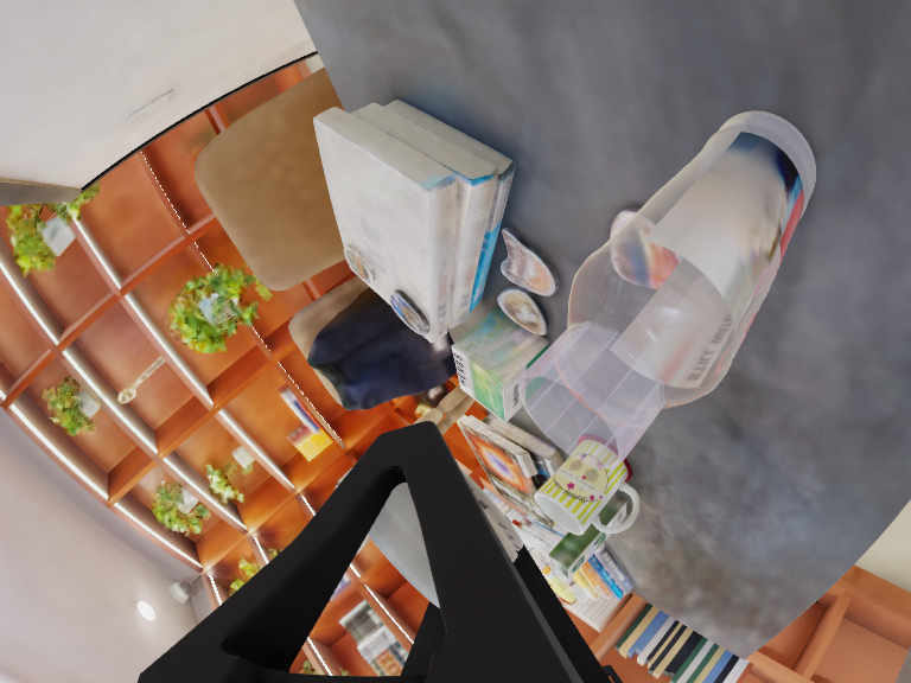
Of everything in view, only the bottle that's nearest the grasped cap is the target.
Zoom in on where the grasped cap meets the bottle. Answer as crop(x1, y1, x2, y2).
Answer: crop(300, 230, 670, 600)
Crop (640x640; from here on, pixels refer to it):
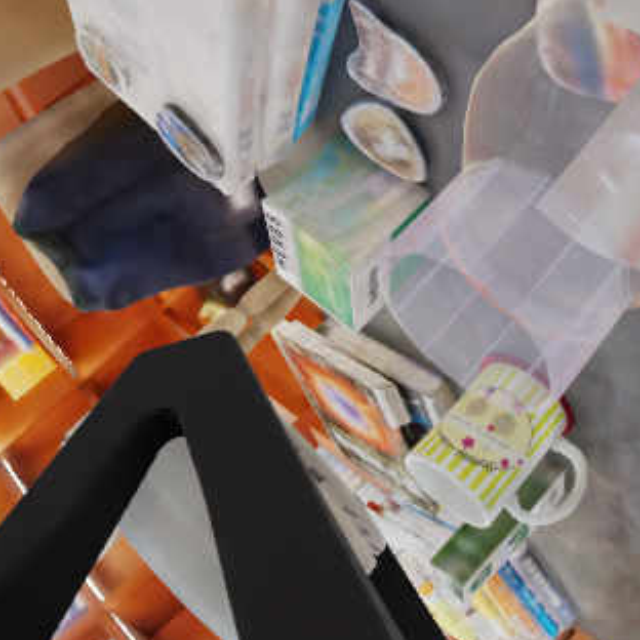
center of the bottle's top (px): x=463, y=334
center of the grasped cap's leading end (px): x=293, y=455
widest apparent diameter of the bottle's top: 228 px
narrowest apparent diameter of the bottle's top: 95 px
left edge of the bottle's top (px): x=378, y=257
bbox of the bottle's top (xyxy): [375, 247, 558, 413]
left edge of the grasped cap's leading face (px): x=206, y=360
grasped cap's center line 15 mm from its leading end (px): x=216, y=523
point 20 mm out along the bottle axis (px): x=378, y=428
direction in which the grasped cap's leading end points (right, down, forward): [0.74, -0.59, 0.32]
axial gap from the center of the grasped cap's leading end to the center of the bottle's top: 31.1 mm
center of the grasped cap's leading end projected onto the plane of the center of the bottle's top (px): x=431, y=313
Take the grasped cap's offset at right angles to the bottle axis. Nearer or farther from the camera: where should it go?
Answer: nearer
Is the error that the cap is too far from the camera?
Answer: Yes
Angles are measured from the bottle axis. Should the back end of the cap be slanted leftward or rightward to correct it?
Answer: It should be slanted rightward.
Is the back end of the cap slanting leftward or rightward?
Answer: It slants leftward.
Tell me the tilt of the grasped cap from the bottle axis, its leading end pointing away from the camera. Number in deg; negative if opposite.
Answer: -1
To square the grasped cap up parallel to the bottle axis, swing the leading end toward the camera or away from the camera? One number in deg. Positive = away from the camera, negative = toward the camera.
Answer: 1
